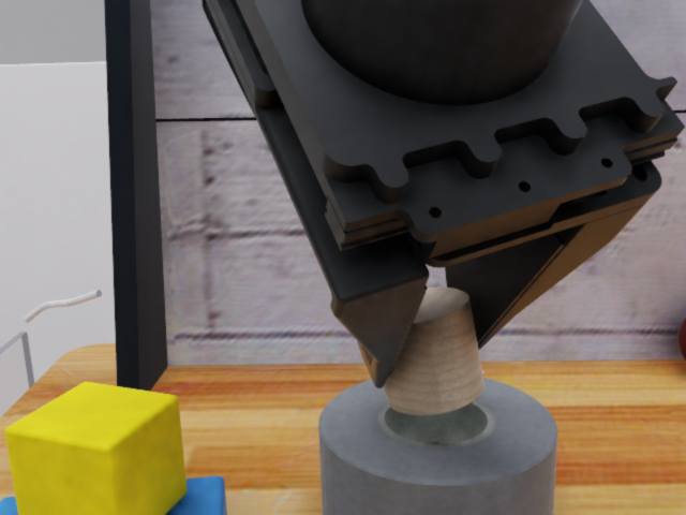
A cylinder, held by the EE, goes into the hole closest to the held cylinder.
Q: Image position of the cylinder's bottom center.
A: (435, 391)
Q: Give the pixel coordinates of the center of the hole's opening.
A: (435, 418)
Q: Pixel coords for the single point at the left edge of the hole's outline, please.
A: (384, 416)
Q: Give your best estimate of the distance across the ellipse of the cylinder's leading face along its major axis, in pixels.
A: 99
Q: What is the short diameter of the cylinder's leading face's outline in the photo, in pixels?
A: 44
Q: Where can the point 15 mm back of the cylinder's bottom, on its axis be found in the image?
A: (426, 347)
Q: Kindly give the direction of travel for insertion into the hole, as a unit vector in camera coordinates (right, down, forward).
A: [0.03, 0.97, 0.25]
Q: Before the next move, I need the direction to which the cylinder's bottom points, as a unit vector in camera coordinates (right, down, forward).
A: [0.21, 0.95, 0.24]
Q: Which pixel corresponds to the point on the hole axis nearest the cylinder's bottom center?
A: (435, 391)
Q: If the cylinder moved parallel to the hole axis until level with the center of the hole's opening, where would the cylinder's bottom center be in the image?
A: (435, 418)
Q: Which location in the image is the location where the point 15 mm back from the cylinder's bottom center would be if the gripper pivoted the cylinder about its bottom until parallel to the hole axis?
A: (435, 346)
